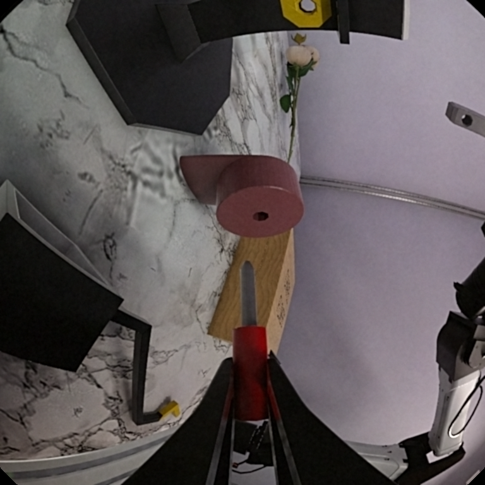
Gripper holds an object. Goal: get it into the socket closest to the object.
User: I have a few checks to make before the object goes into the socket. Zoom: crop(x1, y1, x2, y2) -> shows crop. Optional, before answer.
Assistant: crop(150, 180, 330, 360)
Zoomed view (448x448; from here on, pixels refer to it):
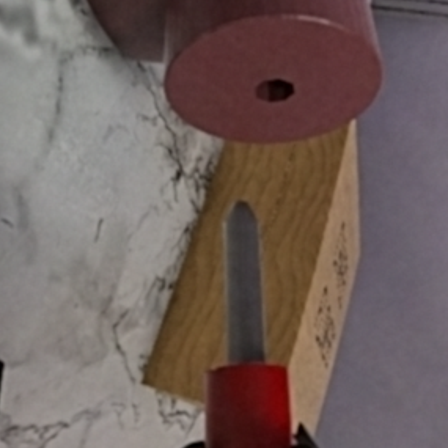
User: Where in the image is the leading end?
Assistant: [240, 203]
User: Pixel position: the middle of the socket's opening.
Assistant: [274, 91]
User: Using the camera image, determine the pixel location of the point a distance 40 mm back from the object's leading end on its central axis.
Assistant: [248, 391]
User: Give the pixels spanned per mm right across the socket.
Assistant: 4.1
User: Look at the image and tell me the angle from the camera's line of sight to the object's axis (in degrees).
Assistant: 61 deg
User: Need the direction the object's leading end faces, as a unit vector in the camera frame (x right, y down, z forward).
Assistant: [-0.03, -0.83, 0.56]
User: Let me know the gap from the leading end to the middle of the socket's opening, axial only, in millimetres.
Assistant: 30.1 mm
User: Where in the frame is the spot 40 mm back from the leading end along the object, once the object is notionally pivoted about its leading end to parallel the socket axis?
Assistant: [246, 393]
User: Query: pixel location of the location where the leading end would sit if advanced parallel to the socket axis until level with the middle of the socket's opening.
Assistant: [236, 86]
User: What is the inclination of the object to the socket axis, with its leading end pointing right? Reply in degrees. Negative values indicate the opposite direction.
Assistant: -1
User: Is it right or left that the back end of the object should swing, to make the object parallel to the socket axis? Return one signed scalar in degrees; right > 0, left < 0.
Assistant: -1
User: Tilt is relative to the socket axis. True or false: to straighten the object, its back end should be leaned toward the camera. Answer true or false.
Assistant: false
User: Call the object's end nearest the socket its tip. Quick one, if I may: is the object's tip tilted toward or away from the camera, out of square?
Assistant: Away
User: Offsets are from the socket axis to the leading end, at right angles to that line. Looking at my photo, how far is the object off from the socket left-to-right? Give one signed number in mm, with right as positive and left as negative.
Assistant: -9.0 mm
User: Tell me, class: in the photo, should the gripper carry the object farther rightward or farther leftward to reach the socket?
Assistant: It should carry it farther rightward.
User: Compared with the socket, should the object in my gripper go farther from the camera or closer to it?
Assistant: It should go farther from the camera.
